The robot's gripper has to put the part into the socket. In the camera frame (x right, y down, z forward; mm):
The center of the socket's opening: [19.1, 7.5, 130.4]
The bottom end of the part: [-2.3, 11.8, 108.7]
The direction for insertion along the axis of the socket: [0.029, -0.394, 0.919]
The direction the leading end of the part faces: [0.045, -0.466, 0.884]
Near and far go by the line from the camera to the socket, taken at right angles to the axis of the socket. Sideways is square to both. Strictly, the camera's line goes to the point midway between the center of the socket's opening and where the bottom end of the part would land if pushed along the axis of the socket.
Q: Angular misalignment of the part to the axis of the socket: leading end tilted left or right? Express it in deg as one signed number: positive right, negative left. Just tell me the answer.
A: 1

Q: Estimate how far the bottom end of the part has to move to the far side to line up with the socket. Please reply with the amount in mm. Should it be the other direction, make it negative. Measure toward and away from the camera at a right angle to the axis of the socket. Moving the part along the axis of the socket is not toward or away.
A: 6.6

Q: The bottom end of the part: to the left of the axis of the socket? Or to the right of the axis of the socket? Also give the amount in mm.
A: 20.3 mm left

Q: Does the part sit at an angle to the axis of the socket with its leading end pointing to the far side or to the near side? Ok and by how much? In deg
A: 4° to the near side
